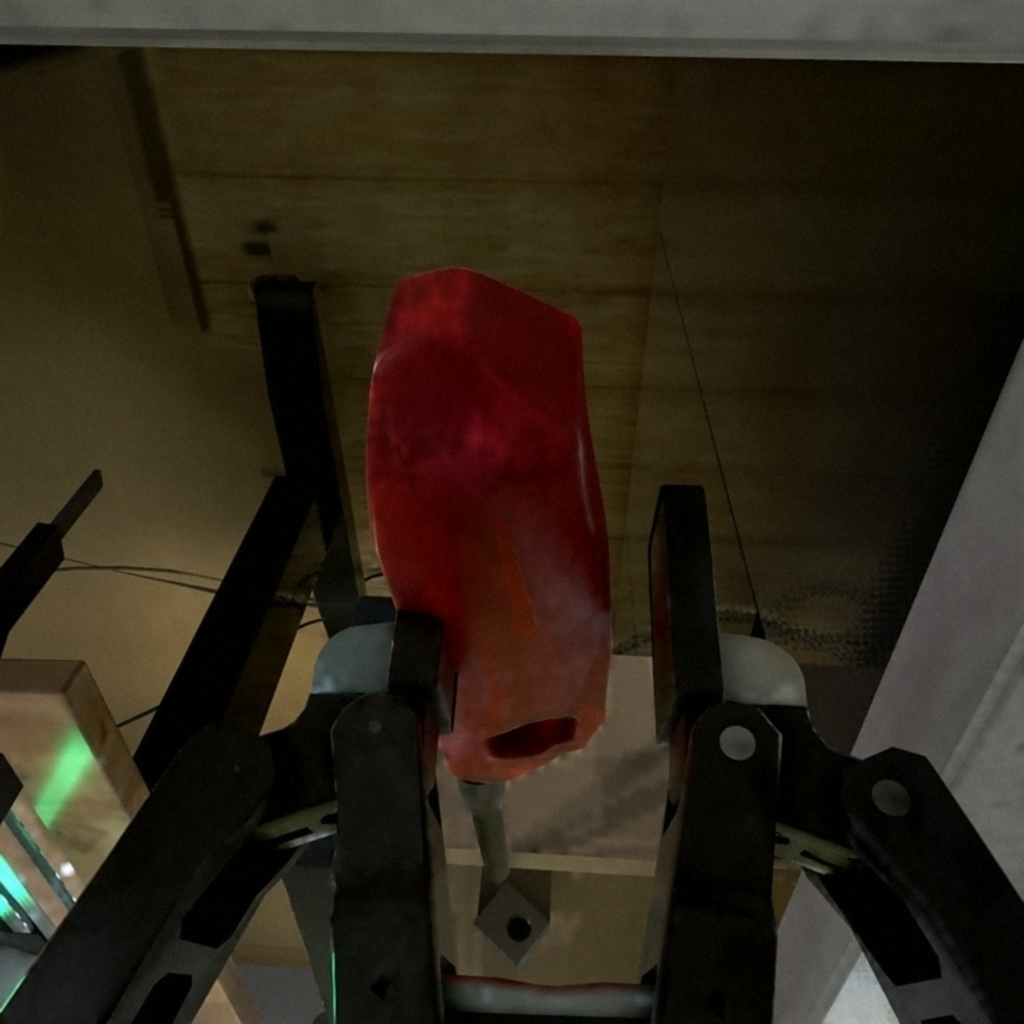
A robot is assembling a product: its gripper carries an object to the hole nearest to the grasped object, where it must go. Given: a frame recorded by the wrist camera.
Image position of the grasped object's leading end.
[497, 869]

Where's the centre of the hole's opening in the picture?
[518, 927]

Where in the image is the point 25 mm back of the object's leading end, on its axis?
[495, 855]

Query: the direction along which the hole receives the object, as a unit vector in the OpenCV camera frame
[0.03, 0.58, 0.82]

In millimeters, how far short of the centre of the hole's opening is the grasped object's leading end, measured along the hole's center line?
Hard to tell from nearly end-on: probably 125 to 177 mm. A side view would help.

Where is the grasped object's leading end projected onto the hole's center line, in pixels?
[510, 867]

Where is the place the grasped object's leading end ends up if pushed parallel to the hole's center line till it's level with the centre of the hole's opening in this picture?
[509, 928]

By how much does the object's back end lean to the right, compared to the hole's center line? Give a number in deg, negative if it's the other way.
+1

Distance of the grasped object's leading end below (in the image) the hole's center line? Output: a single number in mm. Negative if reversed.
+0.7

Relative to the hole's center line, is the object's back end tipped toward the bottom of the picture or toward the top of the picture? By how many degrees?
0°

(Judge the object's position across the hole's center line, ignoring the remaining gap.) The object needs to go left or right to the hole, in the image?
Right

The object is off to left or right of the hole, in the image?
Left
